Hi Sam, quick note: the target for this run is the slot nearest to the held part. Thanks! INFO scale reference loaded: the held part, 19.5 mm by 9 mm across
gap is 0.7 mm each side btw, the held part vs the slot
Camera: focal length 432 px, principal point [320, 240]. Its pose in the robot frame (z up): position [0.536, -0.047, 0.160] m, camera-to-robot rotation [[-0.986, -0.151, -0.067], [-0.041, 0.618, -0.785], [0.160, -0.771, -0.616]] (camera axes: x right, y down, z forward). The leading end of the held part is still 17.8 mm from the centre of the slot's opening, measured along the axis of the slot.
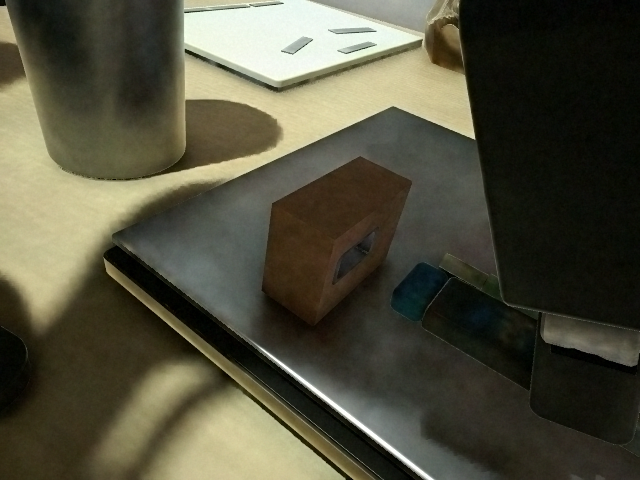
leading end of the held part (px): [403, 282]
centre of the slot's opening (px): [356, 254]
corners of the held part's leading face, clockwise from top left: [420, 257], [414, 275], [385, 308], [391, 289]
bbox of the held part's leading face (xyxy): [385, 257, 420, 308]
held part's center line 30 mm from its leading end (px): [495, 333]
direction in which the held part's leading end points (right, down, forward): [-0.79, -0.45, 0.41]
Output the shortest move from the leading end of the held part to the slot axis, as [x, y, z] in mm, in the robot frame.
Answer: [0.1, 0.2, 0.1]
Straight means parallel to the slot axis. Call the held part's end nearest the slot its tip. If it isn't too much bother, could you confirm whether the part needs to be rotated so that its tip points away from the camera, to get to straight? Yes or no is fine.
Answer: No
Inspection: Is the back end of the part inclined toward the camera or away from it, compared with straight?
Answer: The back end is inclined 1.8° toward the camera.
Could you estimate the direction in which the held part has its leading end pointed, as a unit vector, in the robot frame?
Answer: [0.82, -0.57, -0.04]
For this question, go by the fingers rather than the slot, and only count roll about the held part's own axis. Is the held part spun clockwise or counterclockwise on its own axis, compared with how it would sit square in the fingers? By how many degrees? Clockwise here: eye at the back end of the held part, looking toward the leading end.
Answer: counterclockwise, 9.5°
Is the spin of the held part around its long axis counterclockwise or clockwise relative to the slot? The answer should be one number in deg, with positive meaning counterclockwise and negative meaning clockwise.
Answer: 4.3
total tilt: 2.2°
